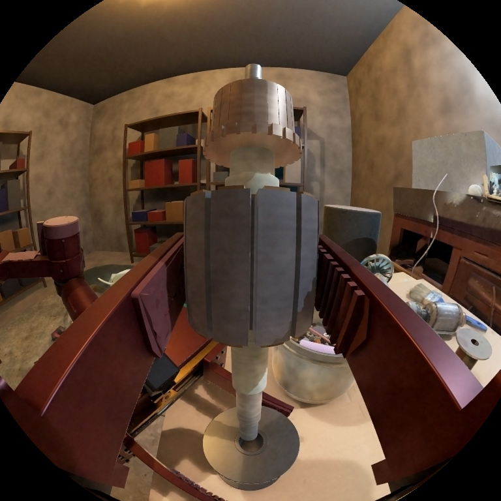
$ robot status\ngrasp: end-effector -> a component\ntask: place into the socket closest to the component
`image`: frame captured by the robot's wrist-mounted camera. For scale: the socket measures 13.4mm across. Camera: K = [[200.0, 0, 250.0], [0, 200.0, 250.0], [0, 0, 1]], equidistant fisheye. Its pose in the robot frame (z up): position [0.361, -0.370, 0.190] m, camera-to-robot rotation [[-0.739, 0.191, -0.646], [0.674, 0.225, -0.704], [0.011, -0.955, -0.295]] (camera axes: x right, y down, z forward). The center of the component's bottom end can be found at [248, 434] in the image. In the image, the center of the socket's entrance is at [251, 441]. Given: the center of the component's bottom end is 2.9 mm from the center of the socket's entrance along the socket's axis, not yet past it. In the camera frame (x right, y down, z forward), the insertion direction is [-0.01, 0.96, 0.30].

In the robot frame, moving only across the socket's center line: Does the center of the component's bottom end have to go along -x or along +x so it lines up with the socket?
+x

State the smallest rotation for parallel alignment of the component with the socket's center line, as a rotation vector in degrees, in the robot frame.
[-9, 8, 0]

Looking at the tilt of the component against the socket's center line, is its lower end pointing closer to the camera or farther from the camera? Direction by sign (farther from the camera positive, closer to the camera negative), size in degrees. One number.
-12

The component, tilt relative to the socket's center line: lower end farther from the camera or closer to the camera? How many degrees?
closer, 12 degrees

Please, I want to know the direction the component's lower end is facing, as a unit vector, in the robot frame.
[0.15, 0.16, -0.98]

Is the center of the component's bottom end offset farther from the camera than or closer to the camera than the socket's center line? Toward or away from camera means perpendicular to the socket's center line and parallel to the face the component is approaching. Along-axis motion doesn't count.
farther

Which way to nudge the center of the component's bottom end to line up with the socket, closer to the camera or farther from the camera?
closer

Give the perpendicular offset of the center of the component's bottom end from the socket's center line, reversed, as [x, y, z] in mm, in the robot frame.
[1.2, 3.7, 0.0]

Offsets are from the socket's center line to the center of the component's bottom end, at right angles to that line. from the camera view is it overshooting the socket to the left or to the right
to the left

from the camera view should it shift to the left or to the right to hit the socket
to the right

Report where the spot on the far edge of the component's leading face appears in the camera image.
[248, 428]

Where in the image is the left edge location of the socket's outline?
[238, 440]

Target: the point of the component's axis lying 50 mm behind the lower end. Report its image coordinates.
[249, 375]

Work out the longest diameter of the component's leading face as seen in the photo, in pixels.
18 px

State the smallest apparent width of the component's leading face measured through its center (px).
13 px

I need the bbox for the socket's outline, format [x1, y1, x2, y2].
[239, 431, 263, 451]

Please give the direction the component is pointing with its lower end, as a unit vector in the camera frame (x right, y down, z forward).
[-0.01, 1.00, 0.08]

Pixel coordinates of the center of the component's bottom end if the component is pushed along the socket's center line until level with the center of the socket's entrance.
[248, 436]

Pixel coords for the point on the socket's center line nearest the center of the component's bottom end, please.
[251, 440]
